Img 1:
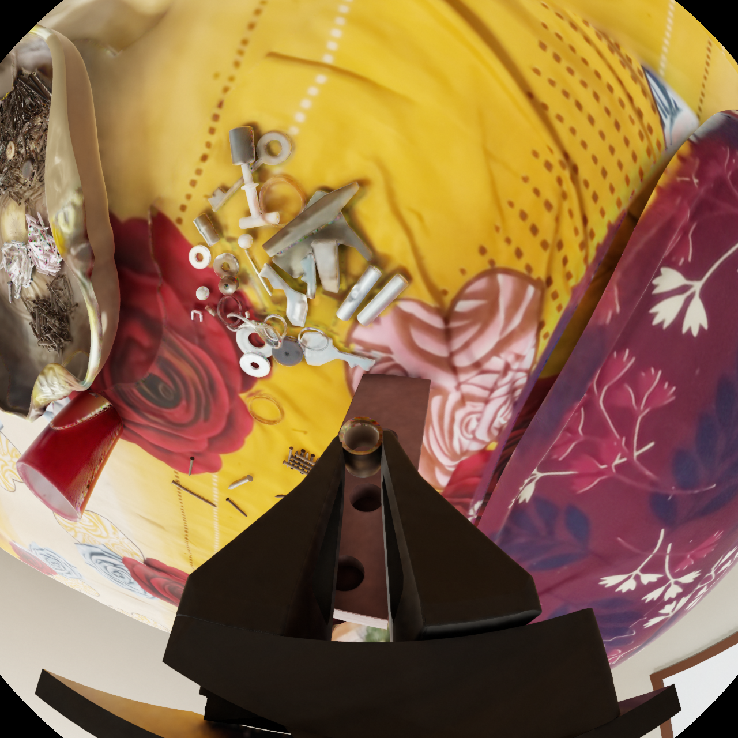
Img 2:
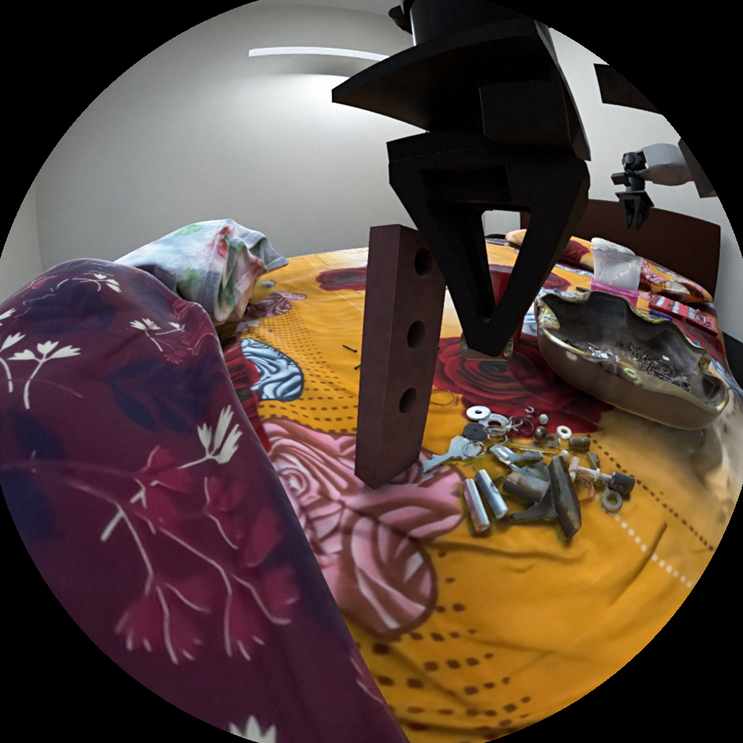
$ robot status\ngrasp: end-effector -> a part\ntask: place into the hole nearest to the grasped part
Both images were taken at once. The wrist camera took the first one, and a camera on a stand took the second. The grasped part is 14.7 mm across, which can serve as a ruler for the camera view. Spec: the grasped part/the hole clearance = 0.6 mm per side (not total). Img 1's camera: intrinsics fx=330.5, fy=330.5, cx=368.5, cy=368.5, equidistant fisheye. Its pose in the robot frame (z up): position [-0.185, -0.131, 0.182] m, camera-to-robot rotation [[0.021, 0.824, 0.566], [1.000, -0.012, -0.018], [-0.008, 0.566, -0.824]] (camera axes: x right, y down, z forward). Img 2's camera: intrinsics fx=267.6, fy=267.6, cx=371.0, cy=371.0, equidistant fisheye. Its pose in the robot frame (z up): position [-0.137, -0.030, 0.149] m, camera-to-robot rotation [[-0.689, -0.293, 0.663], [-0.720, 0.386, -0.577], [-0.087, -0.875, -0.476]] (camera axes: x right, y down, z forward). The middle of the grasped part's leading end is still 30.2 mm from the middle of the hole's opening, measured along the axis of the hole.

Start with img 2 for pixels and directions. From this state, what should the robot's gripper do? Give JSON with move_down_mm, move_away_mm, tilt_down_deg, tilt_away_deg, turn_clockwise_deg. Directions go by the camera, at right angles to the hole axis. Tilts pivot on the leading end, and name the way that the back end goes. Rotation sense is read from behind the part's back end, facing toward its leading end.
{"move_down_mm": 2.6, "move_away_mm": 0.7, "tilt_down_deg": 14, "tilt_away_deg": 7, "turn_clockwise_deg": 0}
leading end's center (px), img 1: (363, 460)
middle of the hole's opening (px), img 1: (366, 497)
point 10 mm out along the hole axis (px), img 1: (366, 484)
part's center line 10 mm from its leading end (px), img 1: (362, 448)
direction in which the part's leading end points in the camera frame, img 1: [0.02, 0.64, 0.76]
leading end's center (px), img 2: (467, 343)
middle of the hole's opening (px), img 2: (416, 335)
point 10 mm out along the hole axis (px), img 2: (432, 339)
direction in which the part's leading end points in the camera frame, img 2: [-0.64, -0.05, 0.76]
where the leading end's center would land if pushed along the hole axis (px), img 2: (416, 330)
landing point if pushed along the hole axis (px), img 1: (365, 501)
